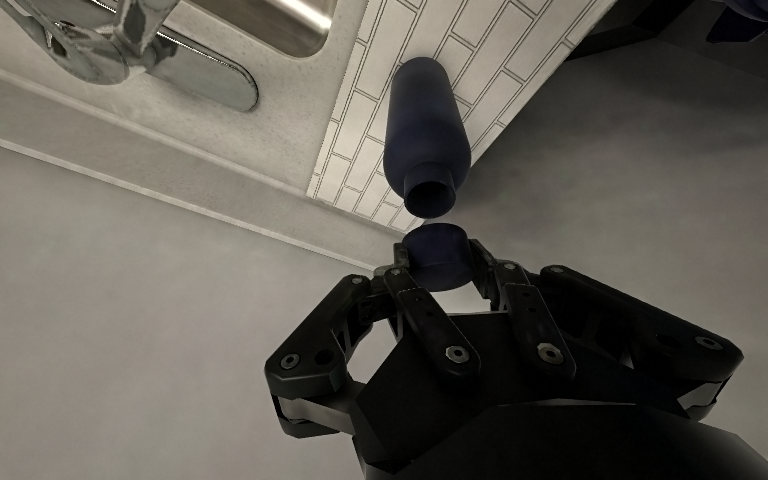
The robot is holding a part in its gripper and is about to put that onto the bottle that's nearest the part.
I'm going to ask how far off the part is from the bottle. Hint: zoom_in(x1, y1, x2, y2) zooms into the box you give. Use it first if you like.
zoom_in(360, 150, 520, 310)
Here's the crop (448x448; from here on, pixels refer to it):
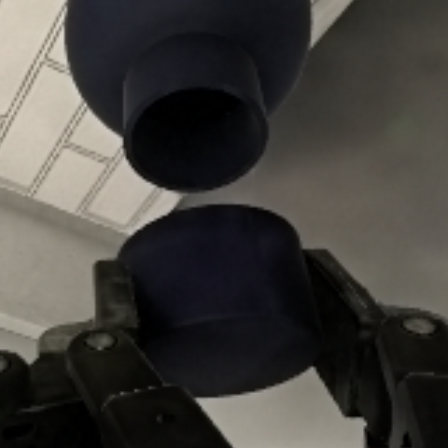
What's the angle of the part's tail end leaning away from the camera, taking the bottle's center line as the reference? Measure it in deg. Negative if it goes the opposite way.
10
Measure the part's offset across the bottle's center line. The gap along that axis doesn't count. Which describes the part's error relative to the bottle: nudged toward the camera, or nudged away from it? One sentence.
It's nudged away from the camera.
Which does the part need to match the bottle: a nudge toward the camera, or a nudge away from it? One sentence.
It needs a nudge toward the camera.
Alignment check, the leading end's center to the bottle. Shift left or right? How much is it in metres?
left, 0.0002 m
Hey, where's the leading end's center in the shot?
(205, 255)
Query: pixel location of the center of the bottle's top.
(194, 140)
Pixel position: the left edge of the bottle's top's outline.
(122, 149)
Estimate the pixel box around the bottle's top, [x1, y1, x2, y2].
[123, 80, 267, 192]
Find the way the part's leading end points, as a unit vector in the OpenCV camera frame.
[-0.04, -0.84, 0.54]
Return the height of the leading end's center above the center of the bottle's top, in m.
0.0317 m
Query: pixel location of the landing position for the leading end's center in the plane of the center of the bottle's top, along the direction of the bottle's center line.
(197, 164)
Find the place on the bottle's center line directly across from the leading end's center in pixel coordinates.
(202, 231)
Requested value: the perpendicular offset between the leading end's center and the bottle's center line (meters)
0.0082 m
